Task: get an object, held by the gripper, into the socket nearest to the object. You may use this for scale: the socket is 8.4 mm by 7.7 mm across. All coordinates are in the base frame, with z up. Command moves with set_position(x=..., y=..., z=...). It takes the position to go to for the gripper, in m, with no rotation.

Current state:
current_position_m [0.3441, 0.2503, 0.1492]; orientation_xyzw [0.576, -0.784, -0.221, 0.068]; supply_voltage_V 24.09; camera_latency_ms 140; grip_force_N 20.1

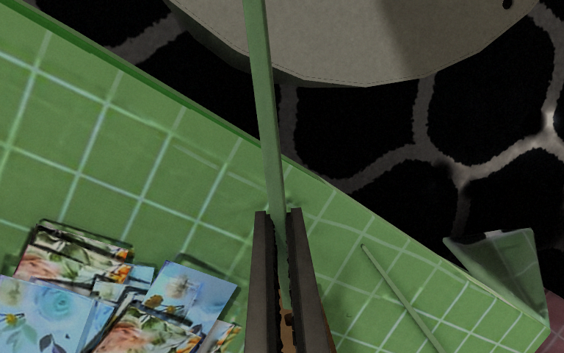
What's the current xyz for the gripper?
[0.3441, 0.2503, 0.1492]
